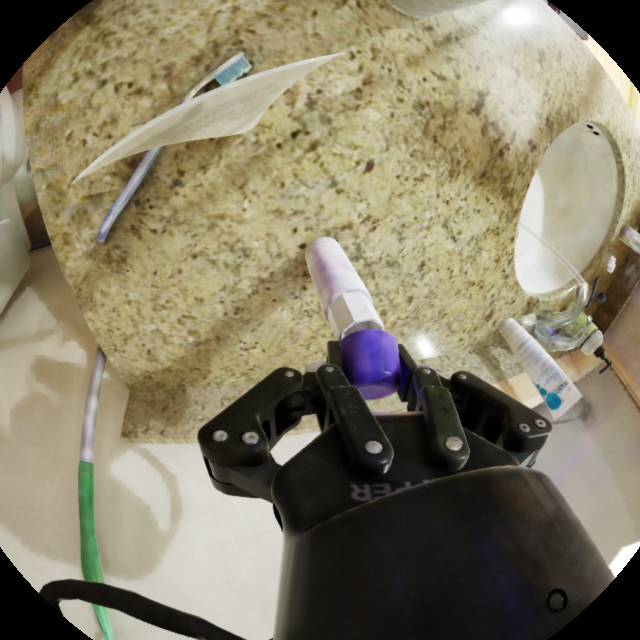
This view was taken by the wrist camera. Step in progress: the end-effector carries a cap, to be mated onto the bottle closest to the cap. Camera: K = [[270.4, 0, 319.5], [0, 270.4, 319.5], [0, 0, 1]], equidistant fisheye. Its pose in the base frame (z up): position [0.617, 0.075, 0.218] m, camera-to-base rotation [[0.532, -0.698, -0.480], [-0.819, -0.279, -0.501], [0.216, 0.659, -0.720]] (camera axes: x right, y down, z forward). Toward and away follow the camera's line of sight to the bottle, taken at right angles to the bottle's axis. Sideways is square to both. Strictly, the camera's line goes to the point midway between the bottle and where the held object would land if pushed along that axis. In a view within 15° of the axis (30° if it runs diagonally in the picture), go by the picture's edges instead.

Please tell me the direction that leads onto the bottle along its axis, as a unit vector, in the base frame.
[0.00, 0.00, -1.00]

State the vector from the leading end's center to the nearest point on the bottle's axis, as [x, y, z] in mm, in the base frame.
[-0.8, 1.4, 0.0]

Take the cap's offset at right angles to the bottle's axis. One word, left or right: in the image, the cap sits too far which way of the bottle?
right

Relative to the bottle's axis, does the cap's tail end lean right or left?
Left

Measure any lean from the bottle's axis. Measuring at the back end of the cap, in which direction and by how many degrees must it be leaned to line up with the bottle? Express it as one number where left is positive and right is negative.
-17°

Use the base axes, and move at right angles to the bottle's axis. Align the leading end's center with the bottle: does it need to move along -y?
No

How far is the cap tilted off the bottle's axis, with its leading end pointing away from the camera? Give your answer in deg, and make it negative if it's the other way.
-6

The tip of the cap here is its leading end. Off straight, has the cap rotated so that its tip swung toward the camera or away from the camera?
Toward the camera

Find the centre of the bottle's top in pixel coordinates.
[361, 337]

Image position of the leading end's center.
[367, 344]

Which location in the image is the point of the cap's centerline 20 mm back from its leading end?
[369, 374]

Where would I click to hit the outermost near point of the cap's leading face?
[359, 328]

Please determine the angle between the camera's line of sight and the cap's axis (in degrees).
60

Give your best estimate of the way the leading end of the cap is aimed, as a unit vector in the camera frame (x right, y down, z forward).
[0.02, -0.81, 0.58]

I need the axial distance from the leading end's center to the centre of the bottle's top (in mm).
6.4

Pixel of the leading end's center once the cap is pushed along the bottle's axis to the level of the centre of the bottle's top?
[364, 336]

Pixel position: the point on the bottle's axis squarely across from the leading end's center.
[364, 344]

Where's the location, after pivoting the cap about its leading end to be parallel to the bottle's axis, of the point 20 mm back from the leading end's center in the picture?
[378, 369]

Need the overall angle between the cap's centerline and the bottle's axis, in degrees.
18
